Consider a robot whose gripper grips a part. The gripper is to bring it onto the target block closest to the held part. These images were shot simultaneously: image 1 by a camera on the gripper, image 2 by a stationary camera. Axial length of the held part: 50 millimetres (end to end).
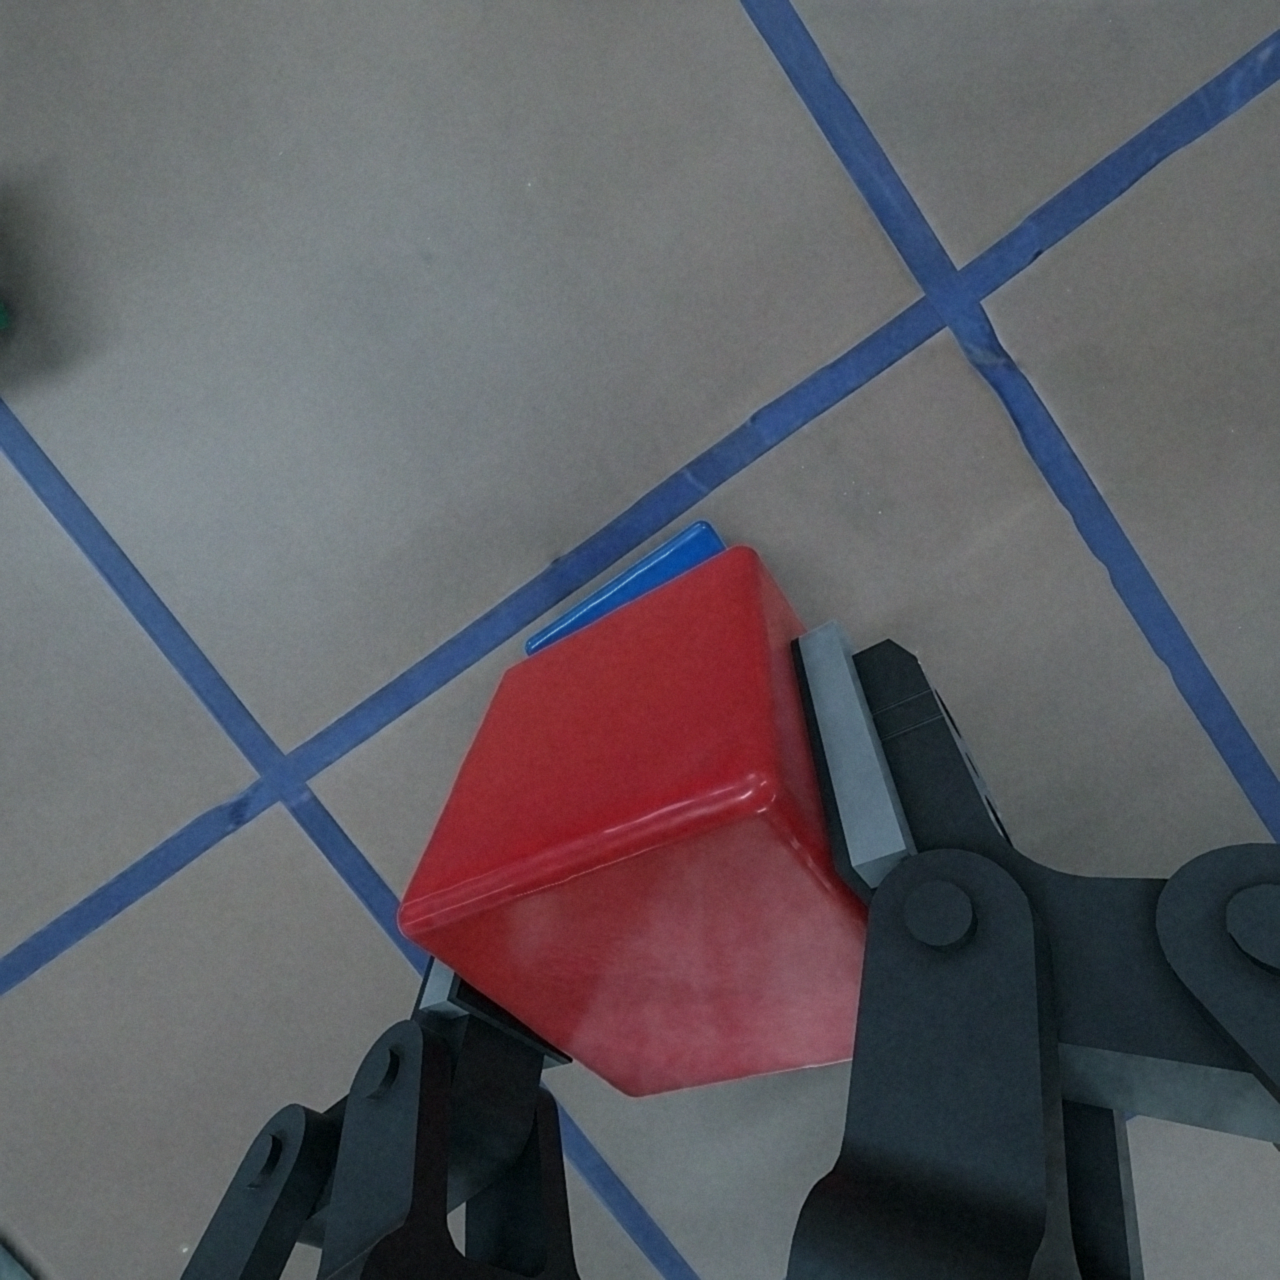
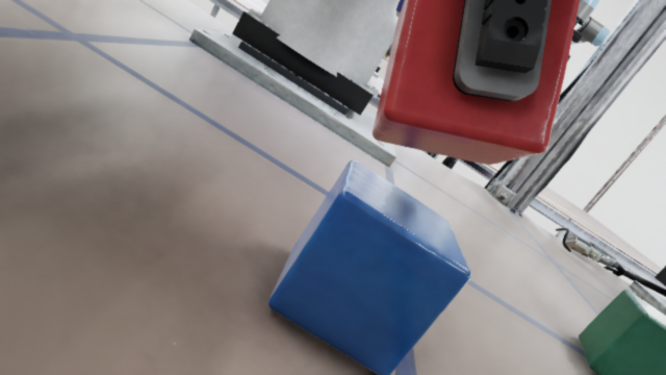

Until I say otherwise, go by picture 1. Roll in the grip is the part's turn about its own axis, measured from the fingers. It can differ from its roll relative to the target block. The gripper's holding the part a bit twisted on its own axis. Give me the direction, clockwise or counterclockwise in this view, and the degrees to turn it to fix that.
Counterclockwise, 1.6°

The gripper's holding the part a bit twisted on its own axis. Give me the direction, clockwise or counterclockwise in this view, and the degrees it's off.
Clockwise, 1.6°

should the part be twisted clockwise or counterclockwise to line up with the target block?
counterclockwise

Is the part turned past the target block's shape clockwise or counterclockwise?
clockwise

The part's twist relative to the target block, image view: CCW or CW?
CW

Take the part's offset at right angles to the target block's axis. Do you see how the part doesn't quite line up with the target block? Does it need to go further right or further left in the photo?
It needs to go further left.

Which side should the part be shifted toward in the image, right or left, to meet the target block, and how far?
Left, 2.4 mm

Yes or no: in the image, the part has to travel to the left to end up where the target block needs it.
Yes

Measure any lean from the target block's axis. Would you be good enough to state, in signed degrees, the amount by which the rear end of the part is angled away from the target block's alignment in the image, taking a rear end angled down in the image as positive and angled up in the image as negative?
+26.8°

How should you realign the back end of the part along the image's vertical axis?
Tilt it up

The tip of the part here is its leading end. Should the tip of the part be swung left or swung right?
It should be swung left.

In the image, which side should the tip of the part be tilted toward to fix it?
Left

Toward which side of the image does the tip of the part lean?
Right
